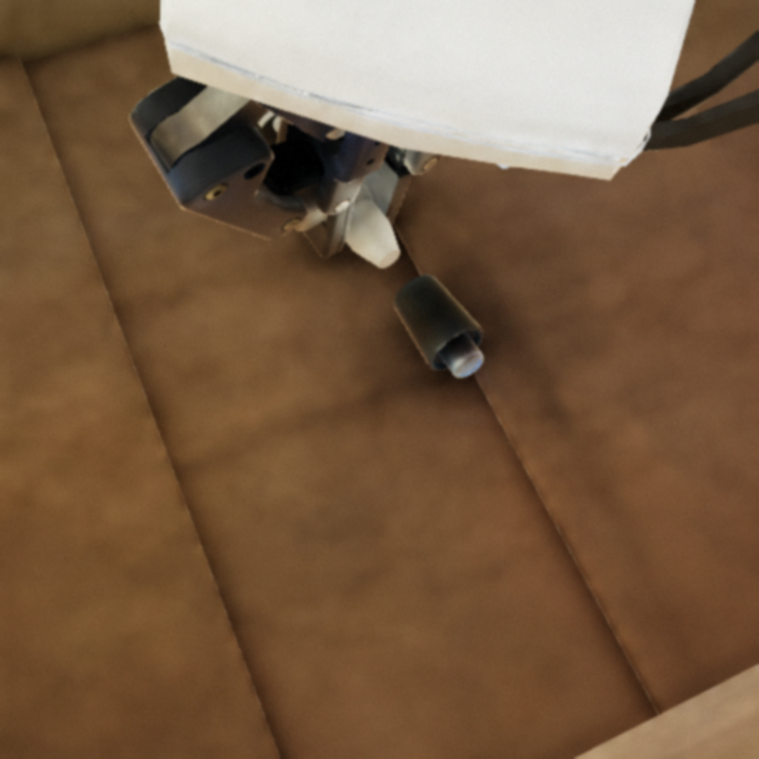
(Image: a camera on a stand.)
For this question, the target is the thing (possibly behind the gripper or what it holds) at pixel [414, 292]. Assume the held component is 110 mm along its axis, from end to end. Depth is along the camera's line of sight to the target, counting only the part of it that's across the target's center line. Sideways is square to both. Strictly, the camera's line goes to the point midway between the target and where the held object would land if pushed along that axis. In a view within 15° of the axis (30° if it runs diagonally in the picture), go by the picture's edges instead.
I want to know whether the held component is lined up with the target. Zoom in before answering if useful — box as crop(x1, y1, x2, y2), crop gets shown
crop(360, 190, 510, 340)
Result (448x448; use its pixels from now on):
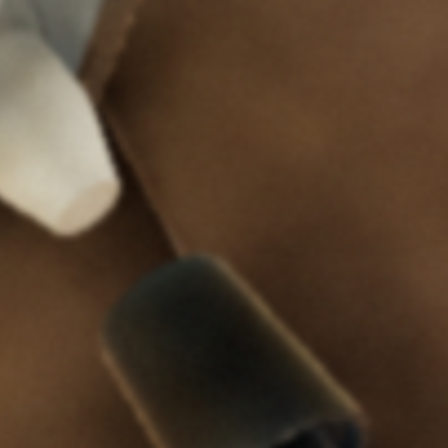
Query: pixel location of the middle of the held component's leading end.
(88, 207)
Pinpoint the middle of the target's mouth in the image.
(163, 308)
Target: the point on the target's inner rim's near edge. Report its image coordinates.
(142, 280)
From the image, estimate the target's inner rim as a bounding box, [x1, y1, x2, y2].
[101, 256, 224, 358]
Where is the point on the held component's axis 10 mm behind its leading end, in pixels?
(32, 138)
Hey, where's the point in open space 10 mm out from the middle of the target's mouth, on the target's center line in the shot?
(111, 238)
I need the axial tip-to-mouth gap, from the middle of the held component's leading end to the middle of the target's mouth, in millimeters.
14.4 mm
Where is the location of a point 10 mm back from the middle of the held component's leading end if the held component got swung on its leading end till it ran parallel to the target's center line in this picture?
(38, 140)
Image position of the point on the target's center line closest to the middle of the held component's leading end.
(88, 208)
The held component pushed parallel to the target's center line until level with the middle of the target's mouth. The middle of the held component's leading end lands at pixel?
(162, 307)
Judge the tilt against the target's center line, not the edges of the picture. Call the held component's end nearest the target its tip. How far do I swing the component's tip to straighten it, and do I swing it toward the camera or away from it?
6°, toward the camera
